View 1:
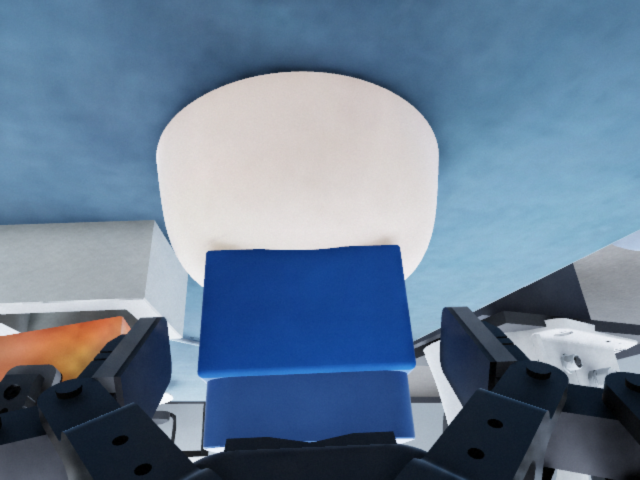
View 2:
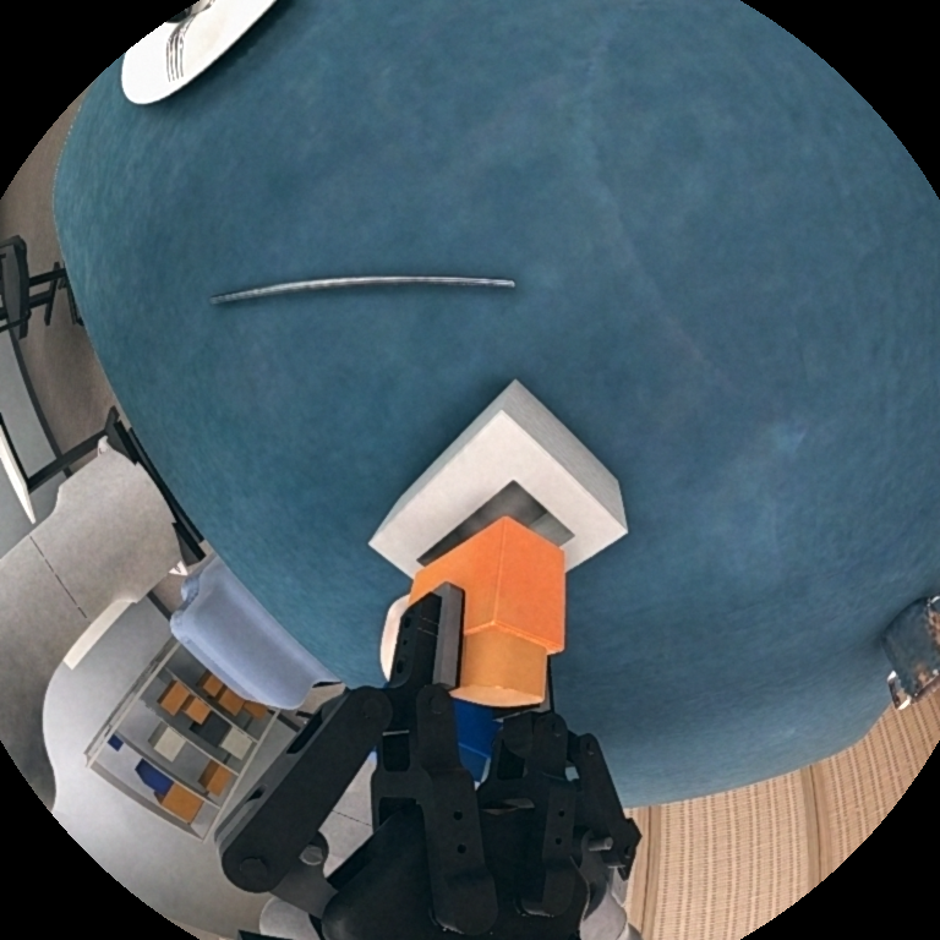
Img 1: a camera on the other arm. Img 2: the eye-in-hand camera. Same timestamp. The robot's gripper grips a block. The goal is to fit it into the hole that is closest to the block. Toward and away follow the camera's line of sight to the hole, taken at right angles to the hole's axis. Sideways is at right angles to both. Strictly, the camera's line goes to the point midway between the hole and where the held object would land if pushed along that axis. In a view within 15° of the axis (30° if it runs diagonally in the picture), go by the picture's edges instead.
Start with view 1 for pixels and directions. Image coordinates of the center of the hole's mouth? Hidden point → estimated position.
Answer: (72, 322)
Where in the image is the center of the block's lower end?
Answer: (69, 341)
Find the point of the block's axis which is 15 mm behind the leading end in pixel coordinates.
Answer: (64, 369)
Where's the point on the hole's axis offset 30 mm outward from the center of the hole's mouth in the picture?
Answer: (60, 383)
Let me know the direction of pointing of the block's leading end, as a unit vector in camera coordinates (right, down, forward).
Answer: [-0.19, -0.76, 0.63]
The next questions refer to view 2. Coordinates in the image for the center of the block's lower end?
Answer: (483, 564)
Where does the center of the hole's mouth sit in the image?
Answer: (489, 550)
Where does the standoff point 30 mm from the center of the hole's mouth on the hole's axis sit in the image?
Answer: (474, 601)
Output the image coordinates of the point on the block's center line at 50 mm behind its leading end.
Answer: (465, 682)
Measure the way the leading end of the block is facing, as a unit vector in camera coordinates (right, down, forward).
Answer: [0.14, -0.69, 0.71]
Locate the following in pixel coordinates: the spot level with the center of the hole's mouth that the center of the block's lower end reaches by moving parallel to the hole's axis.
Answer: (488, 549)
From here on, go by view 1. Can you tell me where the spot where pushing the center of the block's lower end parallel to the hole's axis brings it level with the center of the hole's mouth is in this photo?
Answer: (73, 323)
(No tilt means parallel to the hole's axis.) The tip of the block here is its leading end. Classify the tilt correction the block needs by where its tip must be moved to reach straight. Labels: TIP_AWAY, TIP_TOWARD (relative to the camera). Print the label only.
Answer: TIP_TOWARD
